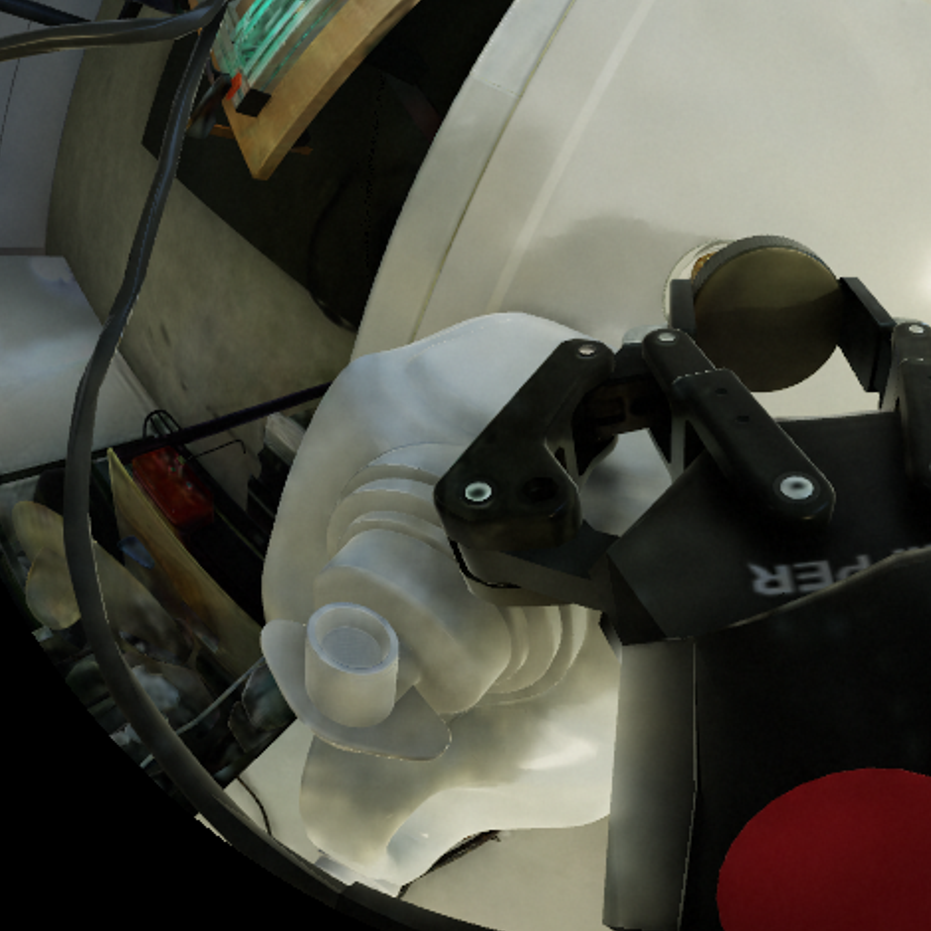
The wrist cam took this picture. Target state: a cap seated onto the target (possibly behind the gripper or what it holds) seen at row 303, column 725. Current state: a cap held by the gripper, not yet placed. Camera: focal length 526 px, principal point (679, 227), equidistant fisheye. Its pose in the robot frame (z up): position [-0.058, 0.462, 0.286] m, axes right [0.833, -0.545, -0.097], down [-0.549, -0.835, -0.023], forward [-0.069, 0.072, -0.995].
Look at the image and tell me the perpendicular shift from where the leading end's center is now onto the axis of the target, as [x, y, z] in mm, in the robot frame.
[-10.3, 7.1, 0.0]

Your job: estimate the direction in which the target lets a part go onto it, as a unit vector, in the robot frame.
[0.00, 0.00, -1.00]

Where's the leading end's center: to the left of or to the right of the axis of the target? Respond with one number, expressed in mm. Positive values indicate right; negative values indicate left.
13

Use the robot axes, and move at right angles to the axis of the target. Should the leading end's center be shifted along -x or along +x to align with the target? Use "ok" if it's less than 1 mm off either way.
-x

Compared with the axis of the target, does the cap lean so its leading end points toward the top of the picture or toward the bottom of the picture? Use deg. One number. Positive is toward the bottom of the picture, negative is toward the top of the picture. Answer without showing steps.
-14

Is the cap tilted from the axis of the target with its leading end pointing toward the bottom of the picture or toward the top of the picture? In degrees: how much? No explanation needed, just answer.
14 deg up

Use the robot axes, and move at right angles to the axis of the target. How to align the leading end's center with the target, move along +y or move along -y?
+y

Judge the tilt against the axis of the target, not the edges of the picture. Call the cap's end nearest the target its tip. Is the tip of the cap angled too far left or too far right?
Too far left

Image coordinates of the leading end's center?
(762, 308)

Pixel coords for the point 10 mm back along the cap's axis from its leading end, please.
(768, 320)

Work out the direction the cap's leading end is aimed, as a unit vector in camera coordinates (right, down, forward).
[-0.04, -0.22, 0.97]

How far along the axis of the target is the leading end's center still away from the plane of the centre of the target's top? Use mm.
Unclear from nearly end-on: about 2 to 22 mm. A side view would help.

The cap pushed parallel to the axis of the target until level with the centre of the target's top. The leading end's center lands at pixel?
(760, 304)
